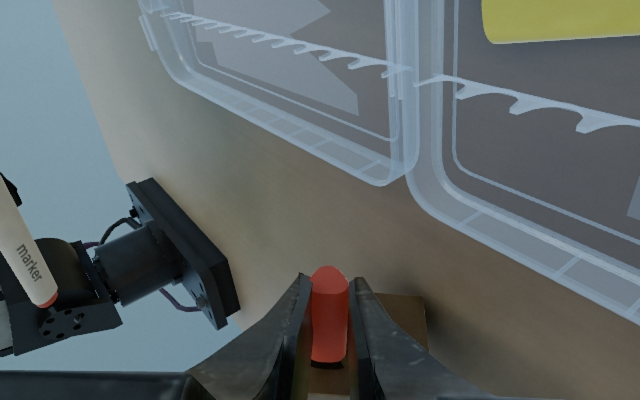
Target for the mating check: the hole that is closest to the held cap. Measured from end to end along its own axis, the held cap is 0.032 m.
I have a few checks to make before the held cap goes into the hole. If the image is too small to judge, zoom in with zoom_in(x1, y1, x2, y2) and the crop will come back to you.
zoom_in(250, 210, 440, 400)
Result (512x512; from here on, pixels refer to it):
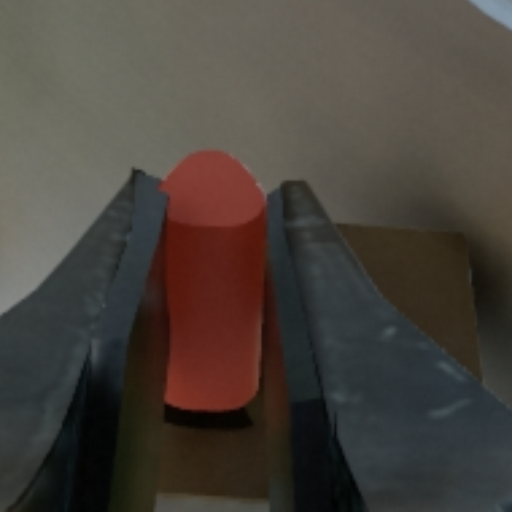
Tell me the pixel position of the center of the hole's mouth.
(207, 368)
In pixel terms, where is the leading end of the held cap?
(206, 371)
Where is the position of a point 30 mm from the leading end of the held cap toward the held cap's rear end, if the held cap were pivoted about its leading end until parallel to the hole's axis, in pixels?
(234, 250)
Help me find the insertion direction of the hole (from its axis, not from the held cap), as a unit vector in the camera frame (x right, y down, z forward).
[-0.09, 0.66, 0.75]
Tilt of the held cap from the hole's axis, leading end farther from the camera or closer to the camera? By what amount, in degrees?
Closer, 9.9°
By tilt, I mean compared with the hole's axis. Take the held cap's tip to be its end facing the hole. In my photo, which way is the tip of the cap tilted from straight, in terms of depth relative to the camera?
Toward the camera
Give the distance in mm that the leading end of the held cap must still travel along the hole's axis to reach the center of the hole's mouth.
6 mm
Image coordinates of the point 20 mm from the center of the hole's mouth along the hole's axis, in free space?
(224, 294)
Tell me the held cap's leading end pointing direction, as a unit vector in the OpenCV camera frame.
[0.00, 0.79, 0.61]
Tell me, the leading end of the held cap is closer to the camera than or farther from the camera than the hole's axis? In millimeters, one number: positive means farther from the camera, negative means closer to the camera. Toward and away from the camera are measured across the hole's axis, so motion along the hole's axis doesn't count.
-3
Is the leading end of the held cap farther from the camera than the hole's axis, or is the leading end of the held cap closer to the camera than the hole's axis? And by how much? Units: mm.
Closer, 3 mm
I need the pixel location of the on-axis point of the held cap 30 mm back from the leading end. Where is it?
(209, 204)
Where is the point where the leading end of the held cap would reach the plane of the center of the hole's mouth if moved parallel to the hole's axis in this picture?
(201, 392)
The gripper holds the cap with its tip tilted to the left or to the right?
The tip is tilted to the right.
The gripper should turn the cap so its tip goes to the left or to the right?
So the tip goes to the left.
